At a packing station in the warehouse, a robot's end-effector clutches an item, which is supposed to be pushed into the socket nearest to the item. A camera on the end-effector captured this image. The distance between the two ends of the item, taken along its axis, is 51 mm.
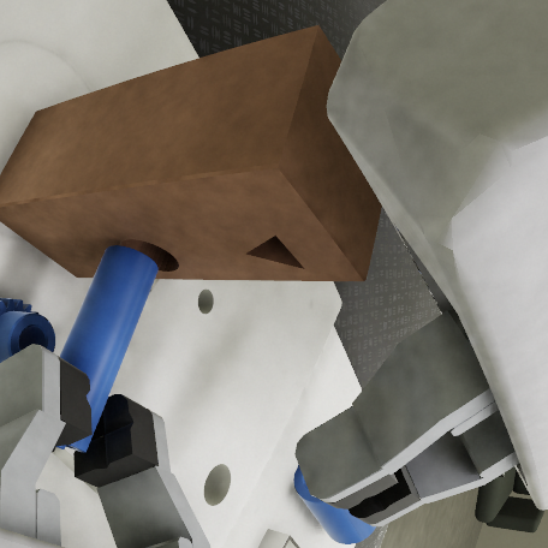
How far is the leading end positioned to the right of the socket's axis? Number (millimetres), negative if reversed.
-3.7
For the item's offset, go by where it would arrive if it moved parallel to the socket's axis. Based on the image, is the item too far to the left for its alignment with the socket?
Yes
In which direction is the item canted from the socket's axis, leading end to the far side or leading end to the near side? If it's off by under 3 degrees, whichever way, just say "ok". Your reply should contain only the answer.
ok
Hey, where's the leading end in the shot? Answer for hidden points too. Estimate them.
(132, 258)
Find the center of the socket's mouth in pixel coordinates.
(149, 256)
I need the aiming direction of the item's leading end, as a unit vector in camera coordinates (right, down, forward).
[0.36, -0.86, 0.37]
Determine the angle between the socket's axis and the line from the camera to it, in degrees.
68 degrees
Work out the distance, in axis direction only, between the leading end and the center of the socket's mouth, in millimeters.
1.8 mm
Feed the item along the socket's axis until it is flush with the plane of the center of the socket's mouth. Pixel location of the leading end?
(135, 252)
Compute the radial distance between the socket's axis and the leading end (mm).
3.9 mm
